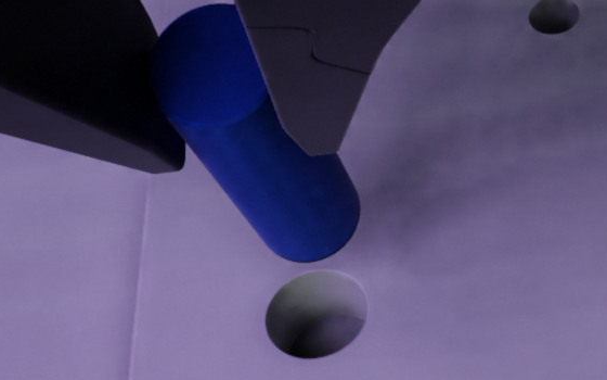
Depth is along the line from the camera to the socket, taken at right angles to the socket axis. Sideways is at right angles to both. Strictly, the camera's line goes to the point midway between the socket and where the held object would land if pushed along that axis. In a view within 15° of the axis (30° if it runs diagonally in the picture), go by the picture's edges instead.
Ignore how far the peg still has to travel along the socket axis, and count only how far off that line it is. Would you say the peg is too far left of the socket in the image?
No
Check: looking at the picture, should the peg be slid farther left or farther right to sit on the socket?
Farther left
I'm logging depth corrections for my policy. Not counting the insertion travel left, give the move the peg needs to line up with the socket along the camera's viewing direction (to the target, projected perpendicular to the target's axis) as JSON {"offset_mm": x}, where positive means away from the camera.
{"offset_mm": -4}
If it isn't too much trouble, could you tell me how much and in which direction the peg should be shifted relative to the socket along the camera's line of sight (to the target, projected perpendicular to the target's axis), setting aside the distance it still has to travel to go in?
4 mm toward the camera
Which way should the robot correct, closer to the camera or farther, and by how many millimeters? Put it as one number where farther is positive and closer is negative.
-4 mm
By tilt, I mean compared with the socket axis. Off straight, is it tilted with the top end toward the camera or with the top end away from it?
Top toward
